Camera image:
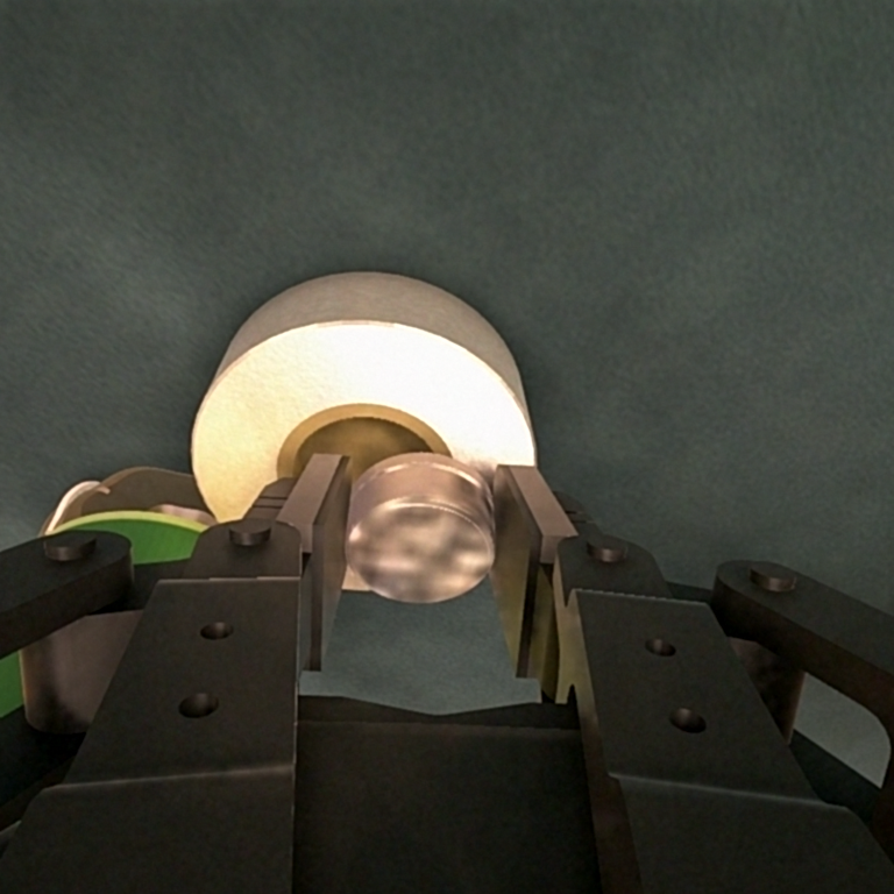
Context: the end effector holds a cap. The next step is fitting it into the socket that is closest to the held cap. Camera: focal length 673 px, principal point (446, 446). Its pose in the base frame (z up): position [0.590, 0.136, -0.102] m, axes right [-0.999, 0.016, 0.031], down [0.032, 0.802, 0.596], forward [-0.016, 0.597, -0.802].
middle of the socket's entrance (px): (366, 477)
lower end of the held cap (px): (421, 509)
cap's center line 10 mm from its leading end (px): (420, 546)
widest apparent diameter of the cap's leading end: 145 px
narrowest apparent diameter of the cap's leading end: 108 px
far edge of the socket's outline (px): (365, 531)
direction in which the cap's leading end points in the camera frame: [-0.02, -0.60, 0.80]
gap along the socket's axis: 5.2 mm
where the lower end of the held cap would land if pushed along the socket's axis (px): (420, 491)
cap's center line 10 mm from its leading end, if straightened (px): (421, 546)
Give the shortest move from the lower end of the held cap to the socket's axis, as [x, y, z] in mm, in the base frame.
[10.4, -4.0, 0.0]
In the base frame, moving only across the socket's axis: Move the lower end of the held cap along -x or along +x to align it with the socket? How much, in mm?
10.4 mm +x
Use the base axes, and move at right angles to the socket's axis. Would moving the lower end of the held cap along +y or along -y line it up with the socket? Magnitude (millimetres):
4.0 mm -y
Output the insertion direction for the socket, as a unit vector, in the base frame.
[0.00, 0.00, -1.00]
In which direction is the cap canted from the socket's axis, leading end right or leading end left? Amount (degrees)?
0.4° right
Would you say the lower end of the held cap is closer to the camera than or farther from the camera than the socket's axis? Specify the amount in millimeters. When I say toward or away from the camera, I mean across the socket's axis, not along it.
3.0 mm farther
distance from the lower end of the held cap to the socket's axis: 11.2 mm
